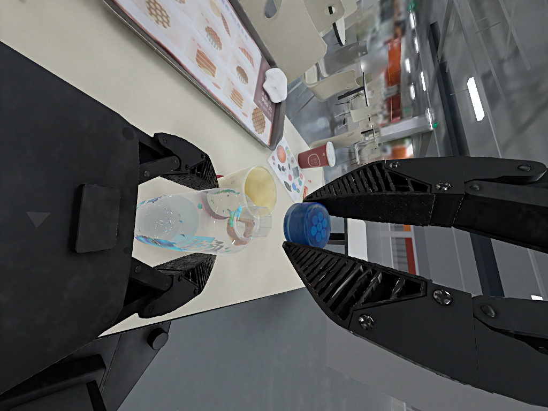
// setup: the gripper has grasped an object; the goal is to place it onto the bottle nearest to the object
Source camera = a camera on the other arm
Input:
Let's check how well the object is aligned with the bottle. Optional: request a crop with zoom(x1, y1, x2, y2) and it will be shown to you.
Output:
zoom(240, 150, 370, 280)
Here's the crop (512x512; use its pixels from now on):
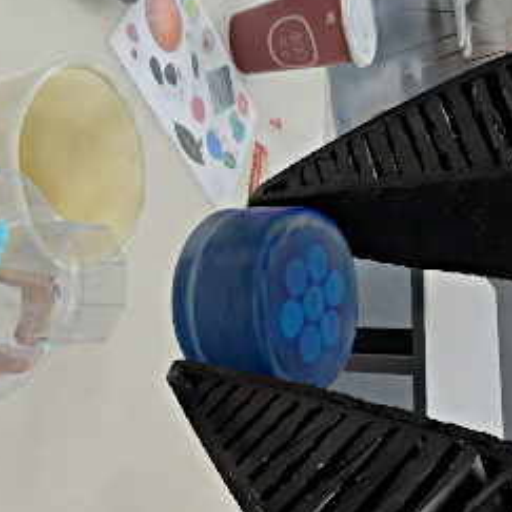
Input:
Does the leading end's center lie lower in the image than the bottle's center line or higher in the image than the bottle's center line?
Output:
lower
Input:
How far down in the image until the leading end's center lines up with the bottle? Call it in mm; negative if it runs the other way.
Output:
-2
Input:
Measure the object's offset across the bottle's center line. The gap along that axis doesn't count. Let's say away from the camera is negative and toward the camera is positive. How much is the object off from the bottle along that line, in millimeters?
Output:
-3 mm
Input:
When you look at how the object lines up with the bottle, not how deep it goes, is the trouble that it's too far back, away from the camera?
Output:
Yes
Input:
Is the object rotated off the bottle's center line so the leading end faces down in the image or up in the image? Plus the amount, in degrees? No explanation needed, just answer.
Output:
up, 2 deg
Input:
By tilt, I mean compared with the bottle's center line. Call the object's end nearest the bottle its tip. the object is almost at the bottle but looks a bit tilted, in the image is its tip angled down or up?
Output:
its tip is angled up.
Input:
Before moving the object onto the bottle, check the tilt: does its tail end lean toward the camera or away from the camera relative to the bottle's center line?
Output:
toward
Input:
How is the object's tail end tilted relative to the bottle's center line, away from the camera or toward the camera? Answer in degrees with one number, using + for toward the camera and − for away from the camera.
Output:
12
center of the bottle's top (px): [91, 283]
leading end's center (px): [231, 297]
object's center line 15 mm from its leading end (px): [305, 302]
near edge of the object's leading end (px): [169, 296]
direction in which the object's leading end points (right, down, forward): [-0.67, 0.04, 0.74]
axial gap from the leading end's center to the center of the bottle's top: 29 mm
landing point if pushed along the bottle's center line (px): [101, 295]
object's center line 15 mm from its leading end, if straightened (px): [314, 298]
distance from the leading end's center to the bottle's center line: 4 mm
